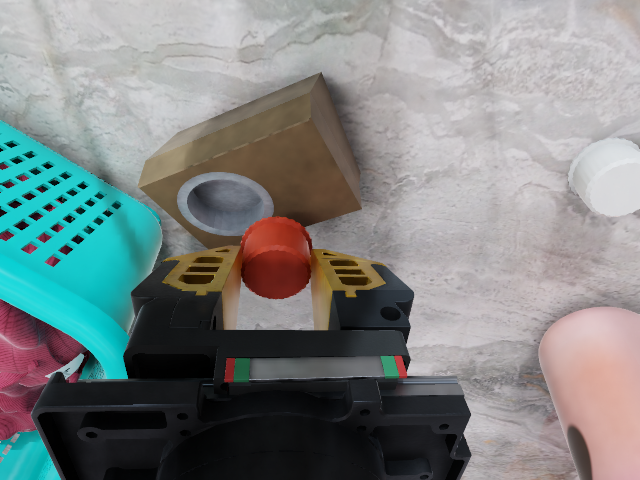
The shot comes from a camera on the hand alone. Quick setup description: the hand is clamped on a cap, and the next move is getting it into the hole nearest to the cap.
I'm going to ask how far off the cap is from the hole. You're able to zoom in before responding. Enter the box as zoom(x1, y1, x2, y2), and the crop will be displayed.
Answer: zoom(100, 90, 430, 420)
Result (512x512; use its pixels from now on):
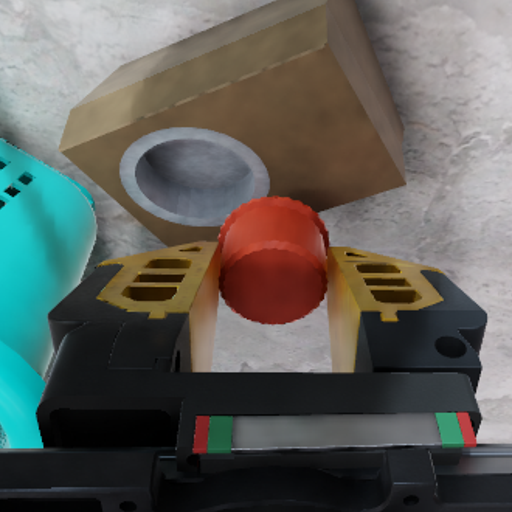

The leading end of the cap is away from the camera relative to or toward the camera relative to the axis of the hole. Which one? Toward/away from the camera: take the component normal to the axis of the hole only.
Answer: Away

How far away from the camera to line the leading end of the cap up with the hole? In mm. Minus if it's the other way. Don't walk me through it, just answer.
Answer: -4.8

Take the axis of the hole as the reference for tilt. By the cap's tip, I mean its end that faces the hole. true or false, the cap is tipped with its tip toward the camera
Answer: false

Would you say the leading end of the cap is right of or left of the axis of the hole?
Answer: Right

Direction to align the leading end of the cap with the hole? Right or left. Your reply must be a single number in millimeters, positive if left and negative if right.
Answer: 24.6

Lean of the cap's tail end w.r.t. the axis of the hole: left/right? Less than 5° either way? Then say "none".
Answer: none

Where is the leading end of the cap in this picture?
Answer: [274, 243]

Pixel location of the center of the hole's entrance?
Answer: [195, 181]

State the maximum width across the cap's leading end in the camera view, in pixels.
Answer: 111 px

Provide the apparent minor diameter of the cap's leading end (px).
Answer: 90 px

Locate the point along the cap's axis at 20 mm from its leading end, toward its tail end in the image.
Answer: [273, 285]

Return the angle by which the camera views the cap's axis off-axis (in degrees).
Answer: 36°

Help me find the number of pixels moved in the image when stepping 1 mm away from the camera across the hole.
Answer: 2.2

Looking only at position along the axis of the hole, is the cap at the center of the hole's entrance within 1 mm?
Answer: No

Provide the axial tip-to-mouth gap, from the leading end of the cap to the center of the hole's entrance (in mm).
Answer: 17.3 mm

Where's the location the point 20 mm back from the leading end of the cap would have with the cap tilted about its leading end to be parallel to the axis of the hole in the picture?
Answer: [272, 300]

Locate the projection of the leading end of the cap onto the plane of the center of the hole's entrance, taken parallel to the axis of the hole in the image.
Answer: [275, 198]
